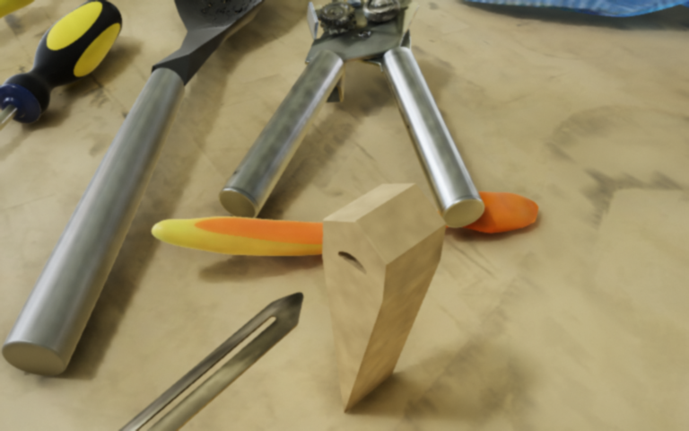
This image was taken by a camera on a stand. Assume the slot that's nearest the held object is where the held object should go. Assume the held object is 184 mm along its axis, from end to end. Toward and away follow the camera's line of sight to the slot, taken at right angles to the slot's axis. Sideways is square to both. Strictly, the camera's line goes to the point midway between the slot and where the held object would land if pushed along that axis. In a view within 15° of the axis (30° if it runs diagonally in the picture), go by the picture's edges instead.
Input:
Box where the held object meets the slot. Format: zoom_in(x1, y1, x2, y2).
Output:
zoom_in(200, 180, 430, 410)
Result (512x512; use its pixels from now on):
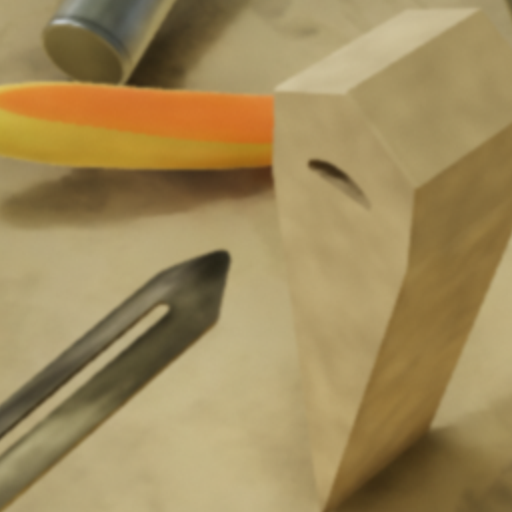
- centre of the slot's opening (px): (339, 179)
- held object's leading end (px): (228, 253)
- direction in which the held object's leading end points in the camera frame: [0.69, -0.59, 0.41]
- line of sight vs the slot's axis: 58°
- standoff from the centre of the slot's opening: 17.5 mm
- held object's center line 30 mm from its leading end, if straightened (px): (8, 398)
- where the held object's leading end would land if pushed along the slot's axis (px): (338, 180)

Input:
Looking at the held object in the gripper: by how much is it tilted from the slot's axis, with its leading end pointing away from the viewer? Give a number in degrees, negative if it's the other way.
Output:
-10

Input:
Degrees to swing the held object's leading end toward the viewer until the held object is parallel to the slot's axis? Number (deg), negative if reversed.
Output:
-10

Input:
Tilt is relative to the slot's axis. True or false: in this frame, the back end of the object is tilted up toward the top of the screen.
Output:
False

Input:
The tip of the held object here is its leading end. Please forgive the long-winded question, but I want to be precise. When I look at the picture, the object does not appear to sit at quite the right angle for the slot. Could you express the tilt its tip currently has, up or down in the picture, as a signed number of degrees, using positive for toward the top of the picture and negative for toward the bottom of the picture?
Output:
+8°
